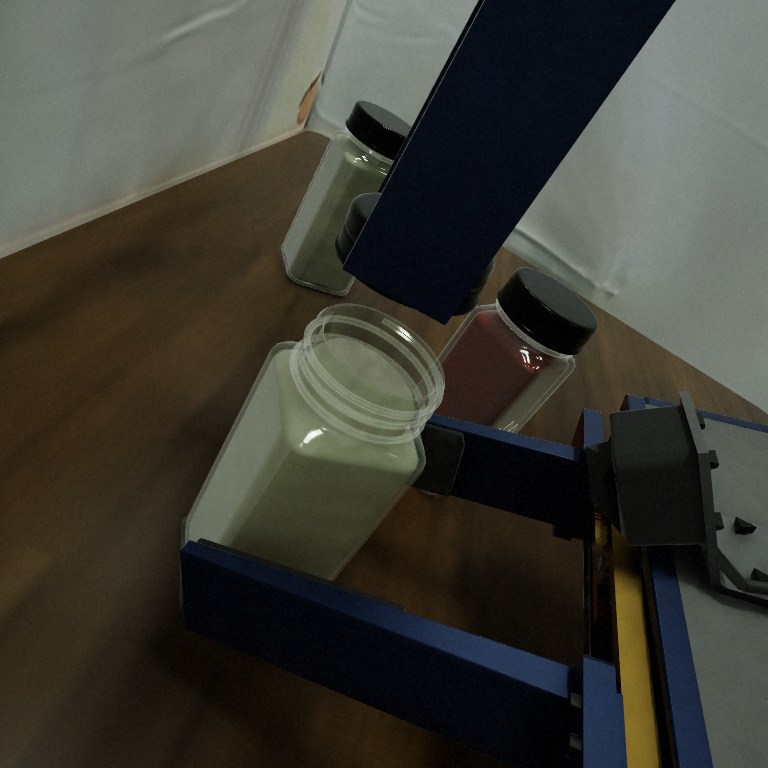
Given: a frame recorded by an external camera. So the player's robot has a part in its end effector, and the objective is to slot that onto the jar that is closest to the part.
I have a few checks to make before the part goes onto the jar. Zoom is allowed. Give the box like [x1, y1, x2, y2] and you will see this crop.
[250, 120, 590, 460]
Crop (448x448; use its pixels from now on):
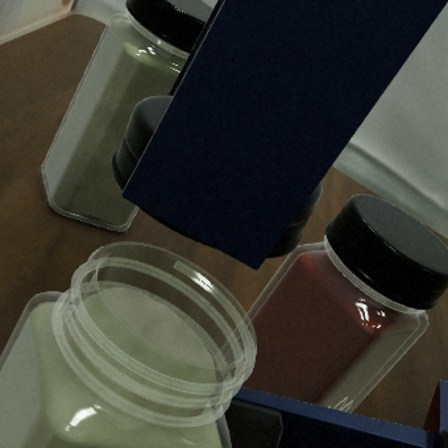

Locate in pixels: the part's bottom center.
(206, 199)

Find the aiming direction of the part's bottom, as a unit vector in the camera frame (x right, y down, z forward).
[-0.37, 0.76, 0.54]

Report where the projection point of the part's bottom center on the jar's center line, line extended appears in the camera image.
(204, 258)

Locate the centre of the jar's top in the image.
(176, 301)

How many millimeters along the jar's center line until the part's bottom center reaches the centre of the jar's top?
10.5 mm

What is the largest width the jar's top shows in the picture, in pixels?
193 px

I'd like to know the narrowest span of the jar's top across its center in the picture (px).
96 px

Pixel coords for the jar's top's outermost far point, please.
(198, 264)

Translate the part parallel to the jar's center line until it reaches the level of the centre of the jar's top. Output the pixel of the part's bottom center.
(181, 239)

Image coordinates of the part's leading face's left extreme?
(115, 154)

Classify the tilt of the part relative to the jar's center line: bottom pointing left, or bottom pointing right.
Right

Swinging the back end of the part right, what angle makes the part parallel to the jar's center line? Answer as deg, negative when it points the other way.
7

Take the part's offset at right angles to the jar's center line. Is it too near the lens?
No

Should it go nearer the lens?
Yes
